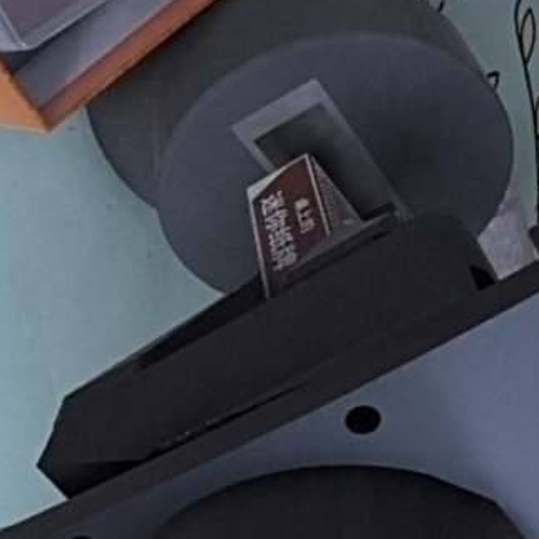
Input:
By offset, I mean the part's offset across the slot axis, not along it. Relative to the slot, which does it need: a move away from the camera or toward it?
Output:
away
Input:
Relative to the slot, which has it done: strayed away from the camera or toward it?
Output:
toward
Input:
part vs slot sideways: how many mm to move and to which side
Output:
5.4 mm, right
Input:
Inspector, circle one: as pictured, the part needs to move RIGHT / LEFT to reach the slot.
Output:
Right
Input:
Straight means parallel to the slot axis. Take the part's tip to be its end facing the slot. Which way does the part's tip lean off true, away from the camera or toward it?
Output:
Away
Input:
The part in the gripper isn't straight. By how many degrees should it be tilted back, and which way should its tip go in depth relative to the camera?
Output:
1.9°, tip toward the camera
